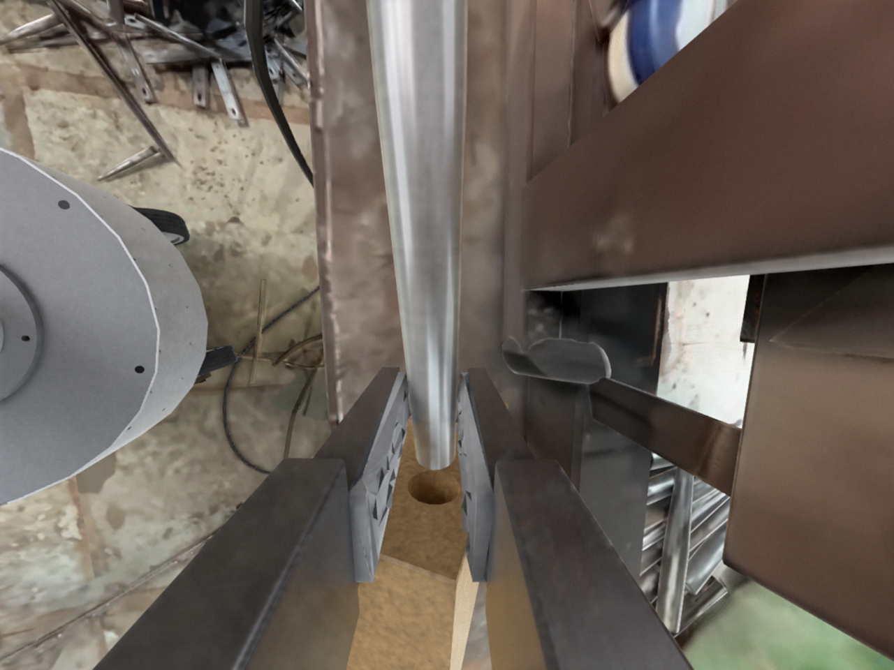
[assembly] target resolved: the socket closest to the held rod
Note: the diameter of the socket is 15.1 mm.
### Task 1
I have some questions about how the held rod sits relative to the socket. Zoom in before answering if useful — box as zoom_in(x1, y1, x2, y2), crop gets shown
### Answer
zoom_in(260, 250, 570, 560)
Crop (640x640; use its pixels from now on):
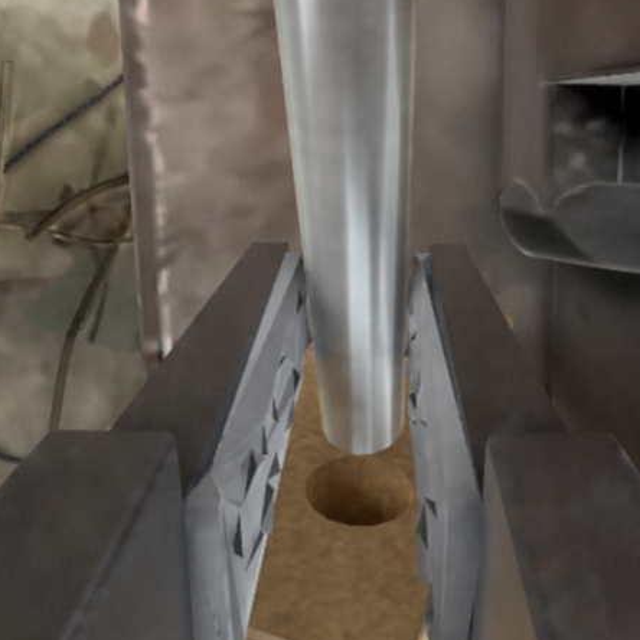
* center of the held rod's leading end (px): [363, 428]
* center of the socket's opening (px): [359, 488]
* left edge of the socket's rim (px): [304, 484]
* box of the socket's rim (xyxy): [305, 456, 413, 526]
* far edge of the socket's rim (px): [361, 455]
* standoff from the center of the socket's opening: 9.1 mm
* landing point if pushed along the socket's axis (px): [359, 490]
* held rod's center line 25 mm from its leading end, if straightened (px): [375, 251]
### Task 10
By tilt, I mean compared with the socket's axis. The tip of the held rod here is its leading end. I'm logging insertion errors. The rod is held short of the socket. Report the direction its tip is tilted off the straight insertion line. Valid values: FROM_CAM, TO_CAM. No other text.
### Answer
FROM_CAM
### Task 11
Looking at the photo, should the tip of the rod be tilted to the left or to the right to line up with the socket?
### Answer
To the left.
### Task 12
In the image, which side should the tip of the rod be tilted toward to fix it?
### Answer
Left
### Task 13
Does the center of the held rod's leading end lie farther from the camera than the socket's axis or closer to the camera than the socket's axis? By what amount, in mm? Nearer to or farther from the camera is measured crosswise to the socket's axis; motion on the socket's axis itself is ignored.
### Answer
0.5 mm closer
